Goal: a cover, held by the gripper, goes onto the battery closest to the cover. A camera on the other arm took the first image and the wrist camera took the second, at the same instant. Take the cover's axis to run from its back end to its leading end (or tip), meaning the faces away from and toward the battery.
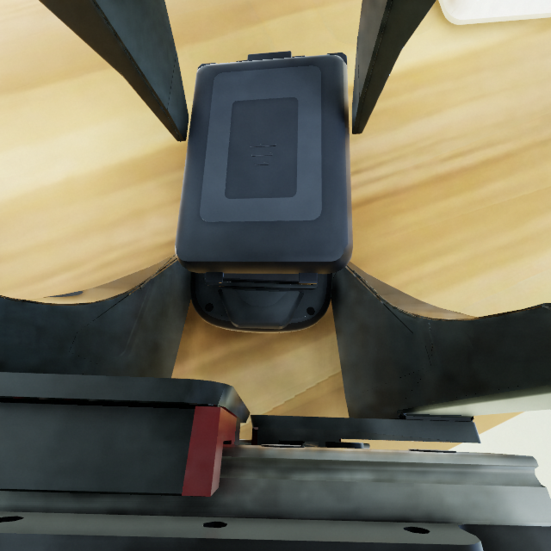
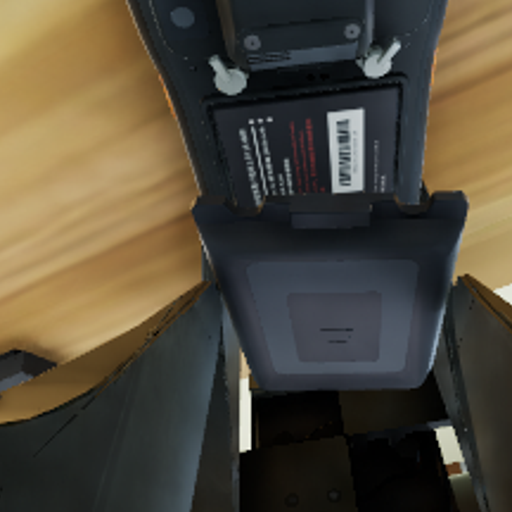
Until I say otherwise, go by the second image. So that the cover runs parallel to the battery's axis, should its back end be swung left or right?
Right

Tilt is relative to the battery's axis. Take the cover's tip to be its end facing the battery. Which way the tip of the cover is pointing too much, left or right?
It points too much to the right.

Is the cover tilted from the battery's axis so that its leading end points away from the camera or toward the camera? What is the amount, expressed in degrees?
Away, 1.4°

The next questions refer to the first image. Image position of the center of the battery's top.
(264, 210)

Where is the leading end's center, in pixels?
(266, 162)

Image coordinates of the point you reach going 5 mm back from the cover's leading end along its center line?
(264, 153)

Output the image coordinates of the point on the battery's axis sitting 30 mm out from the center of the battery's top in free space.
(265, 176)

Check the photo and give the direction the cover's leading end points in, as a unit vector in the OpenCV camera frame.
[0.11, 0.24, 0.97]

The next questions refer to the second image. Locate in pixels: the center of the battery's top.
(316, 193)

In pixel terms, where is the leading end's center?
(336, 302)

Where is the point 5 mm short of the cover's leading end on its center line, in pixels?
(336, 318)

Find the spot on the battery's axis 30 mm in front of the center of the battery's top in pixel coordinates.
(330, 273)

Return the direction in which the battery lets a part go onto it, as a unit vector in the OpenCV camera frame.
[-0.16, -0.83, 0.53]

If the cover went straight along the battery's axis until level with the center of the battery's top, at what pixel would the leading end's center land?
(317, 193)

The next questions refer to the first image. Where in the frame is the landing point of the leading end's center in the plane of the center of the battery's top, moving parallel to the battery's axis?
(265, 210)
